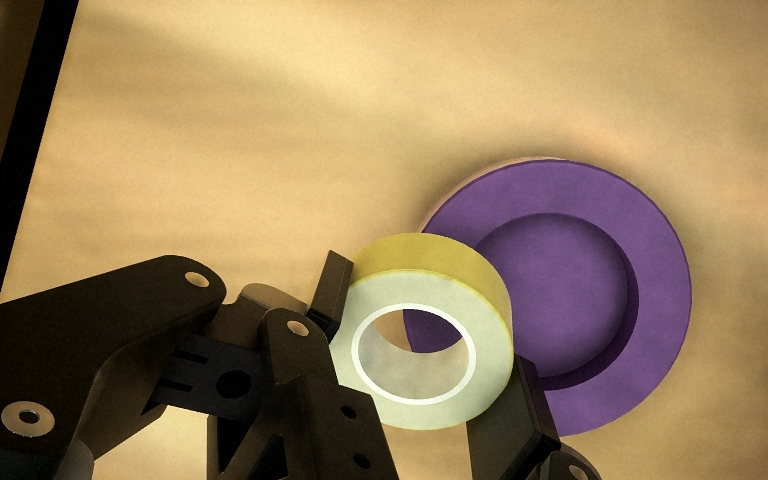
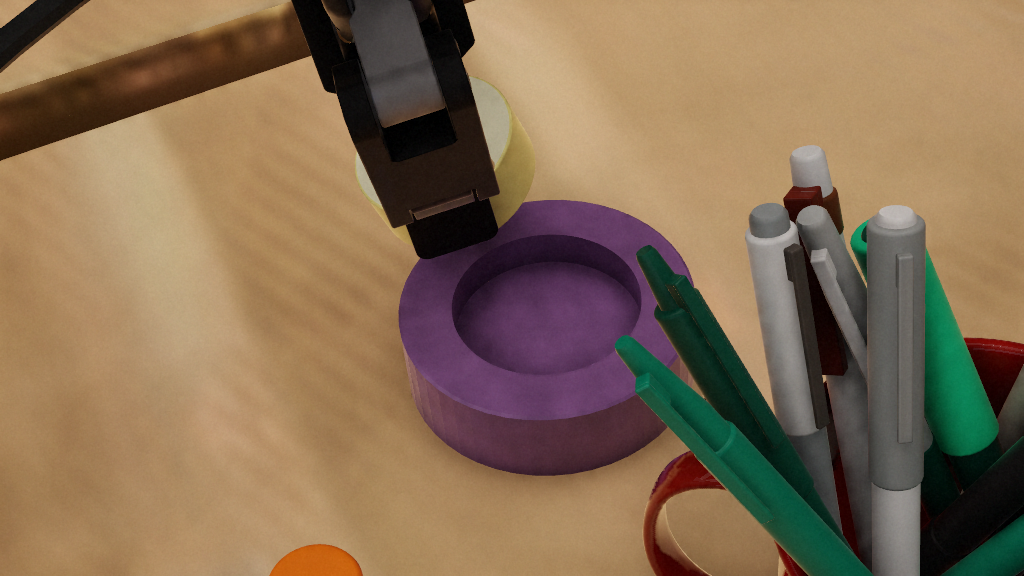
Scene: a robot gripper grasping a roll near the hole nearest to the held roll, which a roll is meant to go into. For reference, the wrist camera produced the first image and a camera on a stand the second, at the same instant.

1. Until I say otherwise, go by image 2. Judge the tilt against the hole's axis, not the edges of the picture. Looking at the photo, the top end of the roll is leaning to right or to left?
left
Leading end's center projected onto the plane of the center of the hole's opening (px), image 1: (420, 292)
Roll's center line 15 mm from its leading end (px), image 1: (414, 347)

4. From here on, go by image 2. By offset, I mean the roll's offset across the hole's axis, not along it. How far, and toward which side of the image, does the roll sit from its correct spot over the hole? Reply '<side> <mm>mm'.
left 19.7mm

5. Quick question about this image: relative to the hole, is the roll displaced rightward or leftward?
It's displaced leftward.

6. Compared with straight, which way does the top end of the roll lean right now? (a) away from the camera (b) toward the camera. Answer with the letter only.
b

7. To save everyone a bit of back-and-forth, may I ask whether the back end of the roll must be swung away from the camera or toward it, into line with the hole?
Away
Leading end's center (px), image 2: (458, 181)
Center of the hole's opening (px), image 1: (545, 303)

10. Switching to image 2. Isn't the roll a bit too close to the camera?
No

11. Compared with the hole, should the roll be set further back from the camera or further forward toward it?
Further forward
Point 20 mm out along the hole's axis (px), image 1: (559, 323)
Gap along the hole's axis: 20.9 mm
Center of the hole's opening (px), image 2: (546, 302)
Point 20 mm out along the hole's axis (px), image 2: (541, 250)
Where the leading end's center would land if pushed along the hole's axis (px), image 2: (465, 235)
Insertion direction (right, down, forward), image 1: [0.06, -0.16, 0.99]
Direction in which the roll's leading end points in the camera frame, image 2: [0.36, 0.51, 0.78]
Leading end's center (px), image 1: (420, 311)
